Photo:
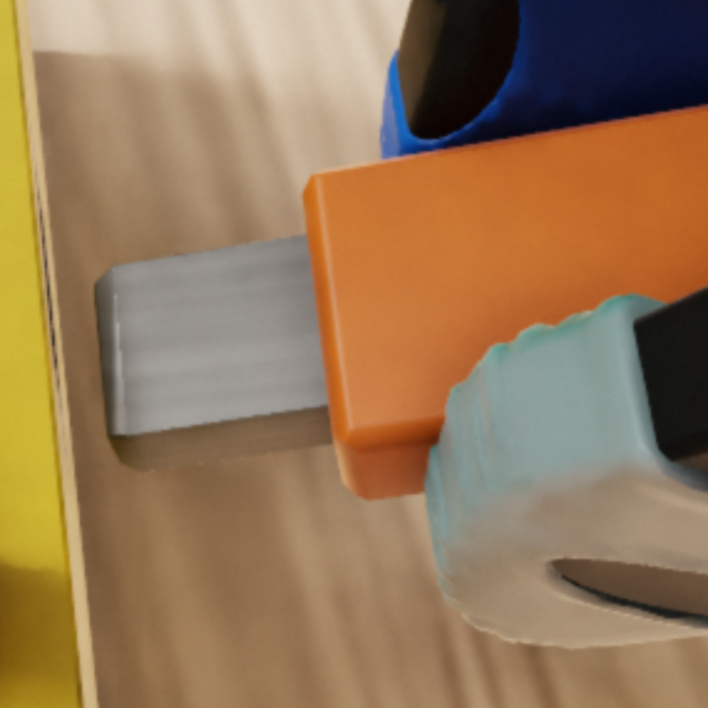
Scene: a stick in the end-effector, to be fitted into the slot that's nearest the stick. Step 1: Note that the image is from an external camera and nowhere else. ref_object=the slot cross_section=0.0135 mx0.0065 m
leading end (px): [104, 372]
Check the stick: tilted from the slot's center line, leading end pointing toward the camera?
no
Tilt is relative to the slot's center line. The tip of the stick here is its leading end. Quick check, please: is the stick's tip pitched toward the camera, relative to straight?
No
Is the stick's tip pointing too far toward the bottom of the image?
Yes
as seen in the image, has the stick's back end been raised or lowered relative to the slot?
it's been raised.
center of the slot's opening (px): [47, 286]
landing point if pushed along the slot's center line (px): [55, 378]
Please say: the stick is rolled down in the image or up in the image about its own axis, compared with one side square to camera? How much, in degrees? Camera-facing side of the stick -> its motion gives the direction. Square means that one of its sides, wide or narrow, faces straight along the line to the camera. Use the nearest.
up, 27°
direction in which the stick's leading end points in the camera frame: [-0.98, 0.14, 0.16]
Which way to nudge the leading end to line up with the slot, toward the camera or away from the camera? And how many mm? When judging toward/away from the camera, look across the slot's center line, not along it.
Hard to tell from this view: somewhere between 0.0 mm and 29.0 mm away. A closer look or another angle would help.
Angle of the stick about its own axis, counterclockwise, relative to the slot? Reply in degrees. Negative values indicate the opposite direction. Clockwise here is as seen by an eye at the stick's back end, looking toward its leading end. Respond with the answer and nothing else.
8
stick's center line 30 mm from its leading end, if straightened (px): [572, 319]
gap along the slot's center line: 3.2 mm
